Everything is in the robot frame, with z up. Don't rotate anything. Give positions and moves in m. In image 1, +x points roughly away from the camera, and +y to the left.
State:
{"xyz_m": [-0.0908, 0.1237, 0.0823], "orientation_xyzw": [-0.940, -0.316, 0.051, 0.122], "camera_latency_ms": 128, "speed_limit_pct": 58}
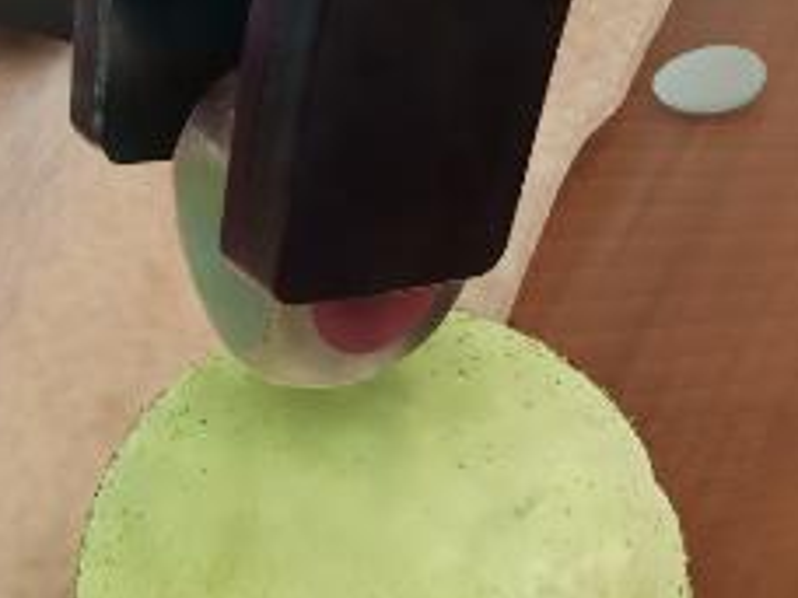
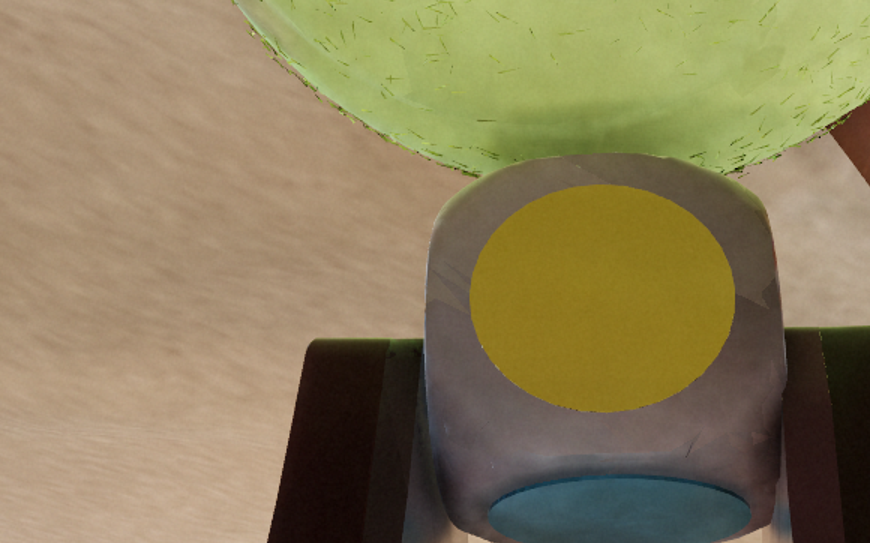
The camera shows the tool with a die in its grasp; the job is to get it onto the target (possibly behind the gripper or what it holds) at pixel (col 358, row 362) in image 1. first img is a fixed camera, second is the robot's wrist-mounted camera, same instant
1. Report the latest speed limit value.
58%

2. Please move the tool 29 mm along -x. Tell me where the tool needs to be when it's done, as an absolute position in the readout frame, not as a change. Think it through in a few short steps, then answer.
Now at [-0.0908, 0.1237, 0.0823]
Move by [-0.0290, 0.0000, 0.0000]
x: -0.0908 - 0.0290 = -0.1198
y: 0.1237 + 0.0000 = 0.1237
z: 0.0823 + 0.0000 = 0.0823
So: [-0.1198, 0.1237, 0.0823]
